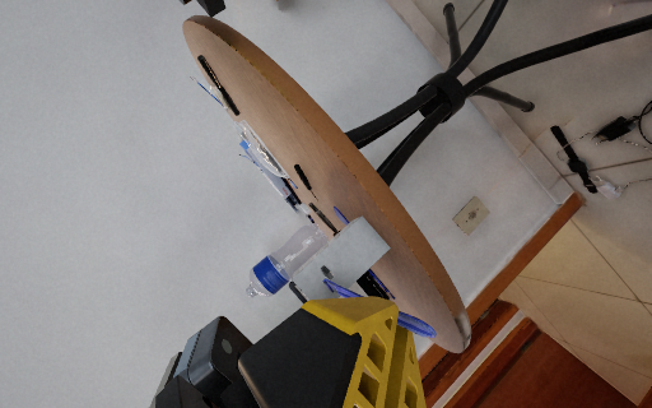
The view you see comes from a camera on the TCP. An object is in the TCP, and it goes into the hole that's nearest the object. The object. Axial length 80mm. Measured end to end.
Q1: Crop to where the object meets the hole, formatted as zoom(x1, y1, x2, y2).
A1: zoom(270, 230, 400, 360)
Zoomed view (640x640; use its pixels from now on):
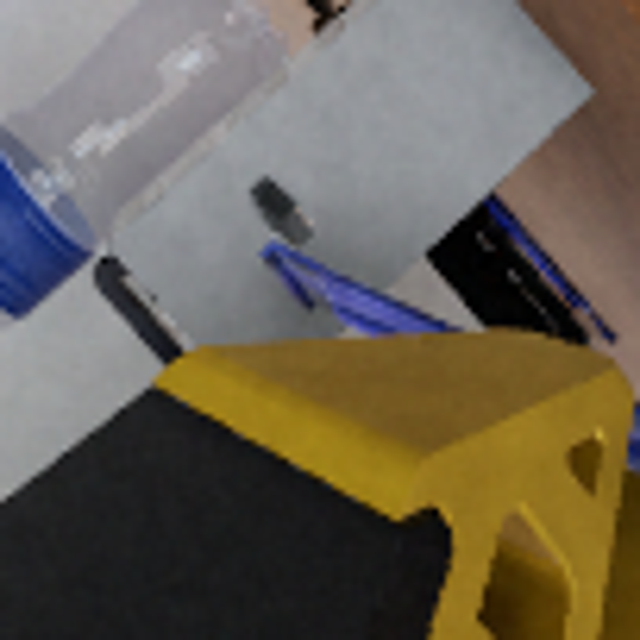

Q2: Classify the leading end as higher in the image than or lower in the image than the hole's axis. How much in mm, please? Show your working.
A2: Leading end at [286, 273], hole at [280, 213]
Gap along the axis ≈ 33.9 mm
Pushed straight in, it lands at [269, 237]
Its miss has a component of 24.7 px toward the bottom of the picture
Scale that way ≈ 6.2 px/mm
Offset = 24.7 / 6.2 = 4.0 mm
Answer: lower, 4.0 mm

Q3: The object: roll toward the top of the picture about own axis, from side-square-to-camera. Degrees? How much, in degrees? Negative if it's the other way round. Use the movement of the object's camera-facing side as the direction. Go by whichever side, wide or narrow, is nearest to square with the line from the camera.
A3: +22

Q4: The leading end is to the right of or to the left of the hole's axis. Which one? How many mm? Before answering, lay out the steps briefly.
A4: Leading end at [286, 273], hole at [280, 213]
Gap along the axis ≈ 33.9 mm
Pushed straight in, it lands at [269, 237]
Its miss has a component of 11.1 px to the left
Scale that way ≈ 5.99 px/mm
Offset = 11.1 / 5.99 = 1.9 mm
Answer: left, 1.9 mm

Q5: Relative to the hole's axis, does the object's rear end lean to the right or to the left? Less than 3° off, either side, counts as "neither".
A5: right
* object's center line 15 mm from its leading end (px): [348, 303]
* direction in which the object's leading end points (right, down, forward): [-0.52, 0.03, 0.85]
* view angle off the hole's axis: 8°
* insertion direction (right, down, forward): [-0.07, 0.15, 0.99]
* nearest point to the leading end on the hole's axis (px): [299, 243]
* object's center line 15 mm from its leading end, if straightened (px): [296, 294]
